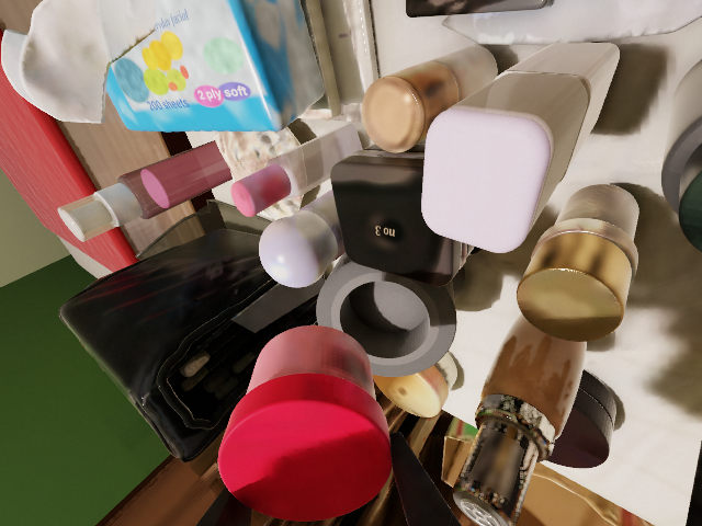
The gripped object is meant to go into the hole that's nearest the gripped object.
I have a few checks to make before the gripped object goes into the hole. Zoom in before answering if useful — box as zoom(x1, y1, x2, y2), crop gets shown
zoom(150, 140, 530, 520)
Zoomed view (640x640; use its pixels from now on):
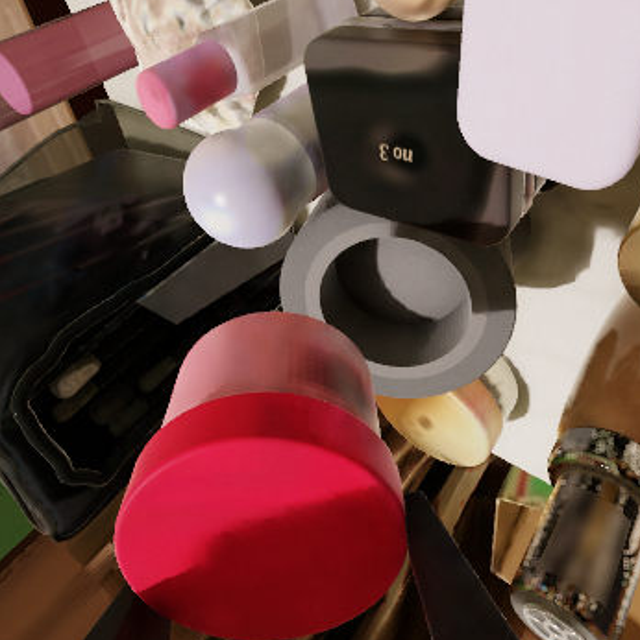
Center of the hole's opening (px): (393, 305)
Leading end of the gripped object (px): (276, 390)
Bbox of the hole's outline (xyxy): [319, 237, 471, 366]
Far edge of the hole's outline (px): (372, 361)
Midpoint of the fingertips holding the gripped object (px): (287, 538)
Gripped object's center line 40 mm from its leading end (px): (265, 532)
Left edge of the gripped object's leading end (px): (179, 372)
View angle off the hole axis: 33.6 degrees
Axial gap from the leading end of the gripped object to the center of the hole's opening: 61 mm
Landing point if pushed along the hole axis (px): (329, 271)
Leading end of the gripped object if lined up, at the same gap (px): (363, 436)
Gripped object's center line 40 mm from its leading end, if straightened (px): (212, 530)
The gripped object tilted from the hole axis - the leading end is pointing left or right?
Left
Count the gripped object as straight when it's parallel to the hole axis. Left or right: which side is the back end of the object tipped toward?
Right
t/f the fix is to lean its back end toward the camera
false
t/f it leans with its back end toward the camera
true
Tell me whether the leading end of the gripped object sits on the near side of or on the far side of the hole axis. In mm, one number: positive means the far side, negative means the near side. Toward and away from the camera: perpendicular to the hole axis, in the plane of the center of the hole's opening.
-5
